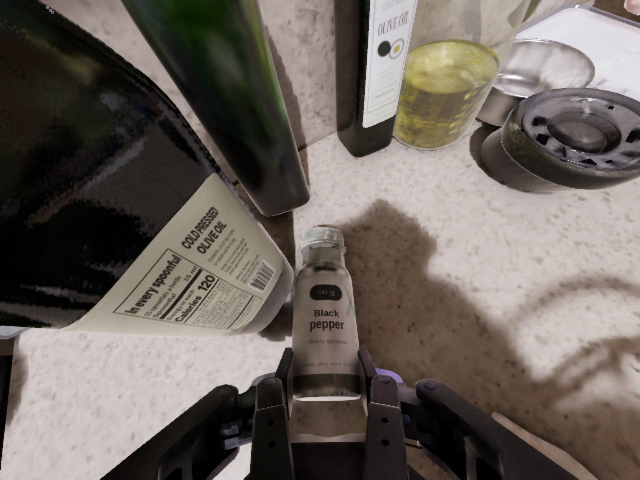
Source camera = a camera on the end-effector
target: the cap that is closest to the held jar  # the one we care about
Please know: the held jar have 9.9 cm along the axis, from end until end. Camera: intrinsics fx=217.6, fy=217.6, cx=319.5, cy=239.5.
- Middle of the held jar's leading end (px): (323, 259)
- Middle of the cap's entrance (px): (321, 252)
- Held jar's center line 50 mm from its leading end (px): (324, 315)
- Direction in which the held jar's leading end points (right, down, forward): [-0.01, -0.77, 0.63]
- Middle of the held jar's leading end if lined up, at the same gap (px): (322, 260)
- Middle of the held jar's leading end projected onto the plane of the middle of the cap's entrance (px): (322, 251)

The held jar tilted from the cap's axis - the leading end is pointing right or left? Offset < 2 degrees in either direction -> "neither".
neither

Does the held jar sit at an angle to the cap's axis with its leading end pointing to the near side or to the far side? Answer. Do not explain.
Far side

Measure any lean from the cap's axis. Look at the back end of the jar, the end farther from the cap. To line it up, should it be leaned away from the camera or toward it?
Away

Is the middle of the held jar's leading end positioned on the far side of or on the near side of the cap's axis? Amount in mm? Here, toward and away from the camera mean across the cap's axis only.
Near side, 2 mm

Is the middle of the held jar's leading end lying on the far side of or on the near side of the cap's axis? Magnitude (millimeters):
Near side, 2 mm
